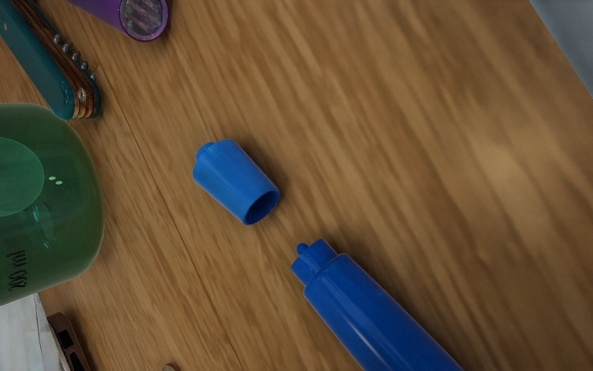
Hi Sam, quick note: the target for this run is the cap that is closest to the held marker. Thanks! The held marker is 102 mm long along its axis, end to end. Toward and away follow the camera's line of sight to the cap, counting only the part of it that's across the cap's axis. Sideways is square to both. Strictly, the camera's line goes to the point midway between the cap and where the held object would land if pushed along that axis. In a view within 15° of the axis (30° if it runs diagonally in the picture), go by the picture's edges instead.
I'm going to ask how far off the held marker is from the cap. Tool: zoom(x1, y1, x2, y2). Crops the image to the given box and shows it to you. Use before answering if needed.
zoom(180, 91, 460, 371)
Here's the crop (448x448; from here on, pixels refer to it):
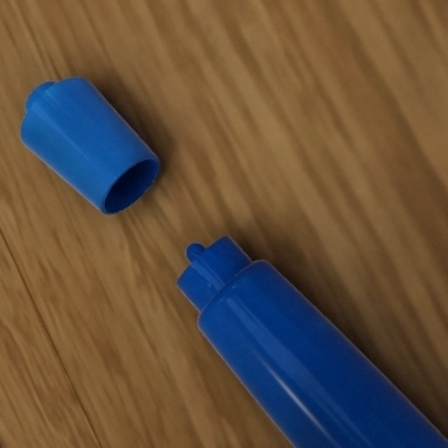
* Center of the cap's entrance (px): [131, 186]
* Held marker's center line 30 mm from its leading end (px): [315, 384]
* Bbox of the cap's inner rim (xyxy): [104, 159, 157, 213]
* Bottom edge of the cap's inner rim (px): [106, 211]
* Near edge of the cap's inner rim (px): [121, 176]
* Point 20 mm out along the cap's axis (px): [208, 261]
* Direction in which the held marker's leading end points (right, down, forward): [-0.66, -0.67, 0.33]
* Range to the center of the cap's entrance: 10.9 cm
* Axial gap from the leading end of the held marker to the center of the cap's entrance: 15.5 mm
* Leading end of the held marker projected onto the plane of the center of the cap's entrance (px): [130, 187]
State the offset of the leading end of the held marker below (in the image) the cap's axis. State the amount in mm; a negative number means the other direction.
0.3
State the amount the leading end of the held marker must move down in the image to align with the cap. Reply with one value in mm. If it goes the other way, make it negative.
-0.3
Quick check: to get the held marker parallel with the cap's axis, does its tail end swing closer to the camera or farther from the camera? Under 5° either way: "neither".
neither
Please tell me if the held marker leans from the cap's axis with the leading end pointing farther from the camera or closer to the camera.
Closer
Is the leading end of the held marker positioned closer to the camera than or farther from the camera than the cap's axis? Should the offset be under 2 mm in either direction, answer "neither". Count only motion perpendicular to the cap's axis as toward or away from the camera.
neither
